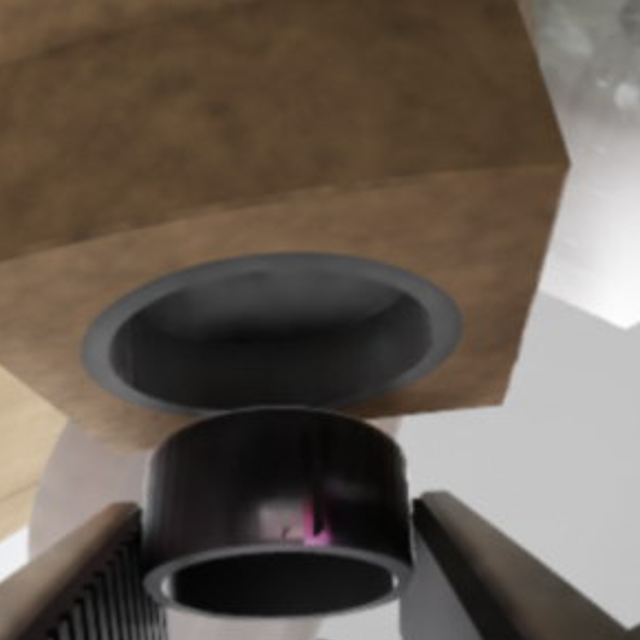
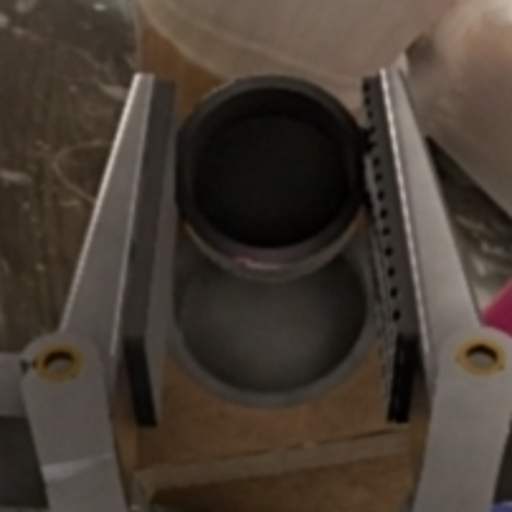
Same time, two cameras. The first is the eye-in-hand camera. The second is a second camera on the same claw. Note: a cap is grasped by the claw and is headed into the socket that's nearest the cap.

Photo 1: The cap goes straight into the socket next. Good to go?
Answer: No. Tilt the cap's rear end 3 deg to the right and 8 deg away from the viewer, pivoting on its leading end. Move the cap 18.7 mm toward the viewer. Then slide it straight in.

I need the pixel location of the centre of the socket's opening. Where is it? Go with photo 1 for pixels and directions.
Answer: (272, 352)

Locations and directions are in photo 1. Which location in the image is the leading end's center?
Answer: (276, 465)

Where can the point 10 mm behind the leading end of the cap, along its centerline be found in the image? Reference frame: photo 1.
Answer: (277, 534)

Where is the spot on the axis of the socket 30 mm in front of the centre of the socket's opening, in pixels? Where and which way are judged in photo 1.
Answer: (294, 611)

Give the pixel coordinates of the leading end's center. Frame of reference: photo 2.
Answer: (271, 193)

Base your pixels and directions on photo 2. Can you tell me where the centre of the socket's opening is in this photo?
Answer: (269, 298)

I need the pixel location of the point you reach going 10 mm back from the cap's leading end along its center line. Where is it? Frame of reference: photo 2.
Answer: (270, 178)

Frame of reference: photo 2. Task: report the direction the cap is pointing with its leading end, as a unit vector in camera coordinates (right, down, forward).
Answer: [0.04, 0.42, 0.91]

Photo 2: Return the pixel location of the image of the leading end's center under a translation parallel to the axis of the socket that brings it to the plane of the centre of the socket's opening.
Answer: (273, 209)

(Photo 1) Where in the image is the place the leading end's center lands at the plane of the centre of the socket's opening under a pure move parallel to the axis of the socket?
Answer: (271, 409)

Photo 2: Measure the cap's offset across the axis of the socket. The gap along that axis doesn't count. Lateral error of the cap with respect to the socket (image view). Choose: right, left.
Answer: Right

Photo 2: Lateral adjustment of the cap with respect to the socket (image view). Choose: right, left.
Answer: Left
